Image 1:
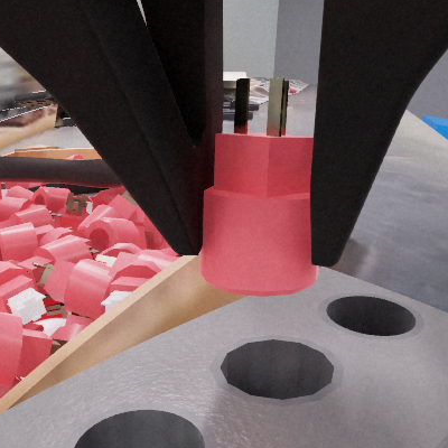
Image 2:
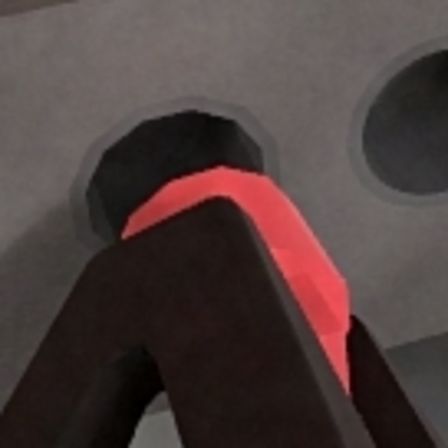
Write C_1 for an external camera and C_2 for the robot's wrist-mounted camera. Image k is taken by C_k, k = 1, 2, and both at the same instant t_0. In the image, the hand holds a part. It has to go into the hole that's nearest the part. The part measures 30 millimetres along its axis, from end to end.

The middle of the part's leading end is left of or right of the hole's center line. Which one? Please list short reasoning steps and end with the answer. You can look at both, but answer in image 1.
Leading end at (259,279), hole at (277,366)
Gap along the axis ≈ 14.1 mm
Pushed straight in, it lands at (256,359)
Its miss has a component of 21.6 px left
Scale that way ≈ 6.25 px/mm
Offset = 21.6 / 6.25 = 3.5 mm
Final answer: left
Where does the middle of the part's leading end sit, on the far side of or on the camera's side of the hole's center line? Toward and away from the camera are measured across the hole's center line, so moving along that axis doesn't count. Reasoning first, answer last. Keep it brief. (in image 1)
Image 1: leading end at (259,279), hole at (277,366)
Image 2: leading end at (204,247), hole at (177,189)
Let g be the gap along the axis, d the offset away from image 1's camera, and s the offset to the right in image 1
s ≈ -3.5 mm
In image 1 it looks 13.0 mm out along the axis: 0.85 g + 0.52 d + 0.01 s = 13.0
In image 2 it looks 0.1 mm across the axis (right is positive): 0.88 d + 0.47 s = 0.1
Solving: g = 14.1 mm, d = 2.0 mm
Final answer: far side
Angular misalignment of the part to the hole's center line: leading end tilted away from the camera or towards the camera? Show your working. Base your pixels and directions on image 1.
If it were straight, the part would be seen about 68° from end-on
It's seen about 72° from end-on
Its rear end leans 72 - 68 = 4° away from the camera, so its leading end points towards the camera
Final answer: towards
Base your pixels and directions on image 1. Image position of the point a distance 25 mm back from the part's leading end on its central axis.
(267,110)
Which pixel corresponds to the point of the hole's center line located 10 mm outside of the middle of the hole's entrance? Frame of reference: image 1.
(280,310)
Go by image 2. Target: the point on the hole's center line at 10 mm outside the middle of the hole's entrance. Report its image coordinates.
(204,251)
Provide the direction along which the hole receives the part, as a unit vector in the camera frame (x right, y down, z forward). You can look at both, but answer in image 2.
[-0.32, -0.54, 0.78]
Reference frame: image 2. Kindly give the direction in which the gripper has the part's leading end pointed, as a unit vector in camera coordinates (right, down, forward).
[-0.38, -0.48, 0.79]
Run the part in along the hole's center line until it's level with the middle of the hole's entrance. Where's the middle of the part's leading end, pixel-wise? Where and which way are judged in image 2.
(165,158)
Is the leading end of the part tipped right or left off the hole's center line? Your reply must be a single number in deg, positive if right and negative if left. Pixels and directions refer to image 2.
-4
